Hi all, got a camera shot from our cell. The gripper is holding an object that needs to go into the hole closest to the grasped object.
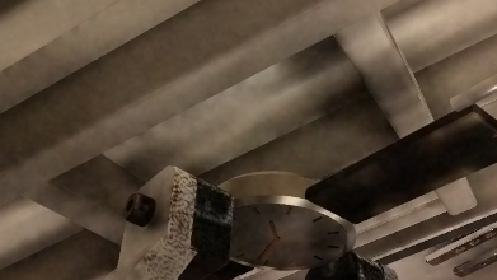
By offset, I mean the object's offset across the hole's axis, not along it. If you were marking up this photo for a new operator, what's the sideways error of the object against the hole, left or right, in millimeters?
Right, 7.3 mm

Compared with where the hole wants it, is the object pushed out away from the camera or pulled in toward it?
Pushed out

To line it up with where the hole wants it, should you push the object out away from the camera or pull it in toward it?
Pull in
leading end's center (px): (278,208)
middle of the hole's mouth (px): (235,160)
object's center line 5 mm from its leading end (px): (277,227)
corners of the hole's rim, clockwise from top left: (48,181), (334,34), (403,141), (166,247)
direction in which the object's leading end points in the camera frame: [0.07, -0.81, 0.58]
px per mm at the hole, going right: 4.4
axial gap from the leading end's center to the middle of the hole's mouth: 10.6 mm
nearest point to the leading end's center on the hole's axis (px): (243,200)
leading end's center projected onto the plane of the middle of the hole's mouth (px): (269,169)
